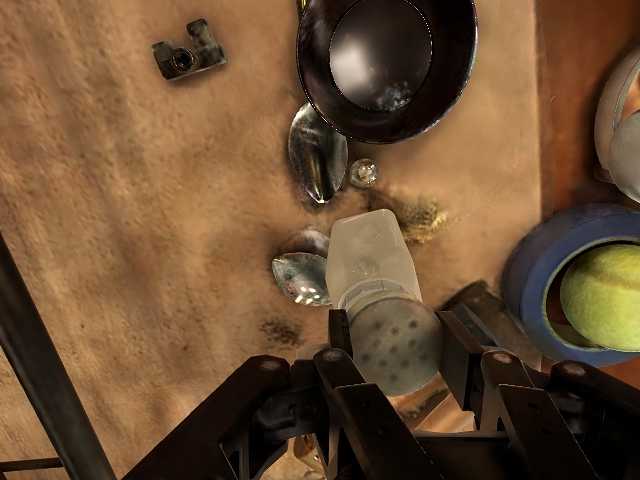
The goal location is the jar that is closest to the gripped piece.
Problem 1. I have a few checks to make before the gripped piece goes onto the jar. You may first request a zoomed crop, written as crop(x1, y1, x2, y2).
crop(310, 260, 470, 420)
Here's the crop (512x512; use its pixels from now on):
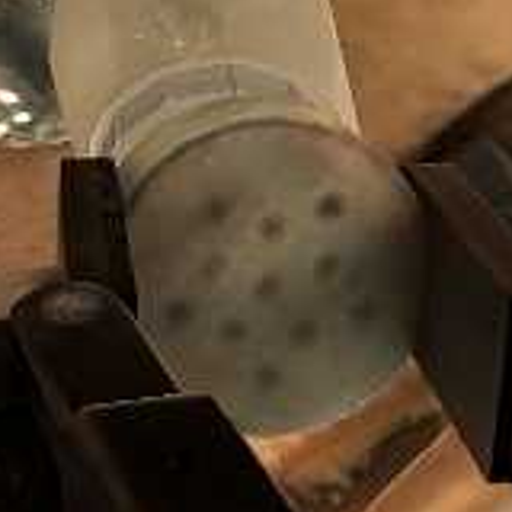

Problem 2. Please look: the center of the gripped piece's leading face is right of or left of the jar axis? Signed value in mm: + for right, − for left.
2.1

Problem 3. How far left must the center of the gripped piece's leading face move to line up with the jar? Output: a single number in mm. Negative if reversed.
2.1

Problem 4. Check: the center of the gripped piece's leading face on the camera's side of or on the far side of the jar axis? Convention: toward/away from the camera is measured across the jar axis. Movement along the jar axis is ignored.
Far side

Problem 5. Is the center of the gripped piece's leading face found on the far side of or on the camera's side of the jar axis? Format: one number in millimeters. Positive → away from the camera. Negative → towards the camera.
1.6

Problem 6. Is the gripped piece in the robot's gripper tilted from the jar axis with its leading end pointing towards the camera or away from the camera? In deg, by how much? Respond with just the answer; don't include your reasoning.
15° away
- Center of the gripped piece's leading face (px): x=244, y=241
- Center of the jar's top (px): x=223, y=204
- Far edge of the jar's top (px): x=240, y=310
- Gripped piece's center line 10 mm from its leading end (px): x=260, y=266
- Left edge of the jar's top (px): x=96, y=221
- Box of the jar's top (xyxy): [96, 90, 351, 309]
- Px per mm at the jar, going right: 7.3
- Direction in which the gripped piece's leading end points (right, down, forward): [-0.02, -0.08, 1.00]
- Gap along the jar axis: 7.0 mm
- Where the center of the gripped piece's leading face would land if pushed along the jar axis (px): x=239, y=212
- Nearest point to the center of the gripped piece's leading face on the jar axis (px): x=227, y=232
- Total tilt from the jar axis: 17°
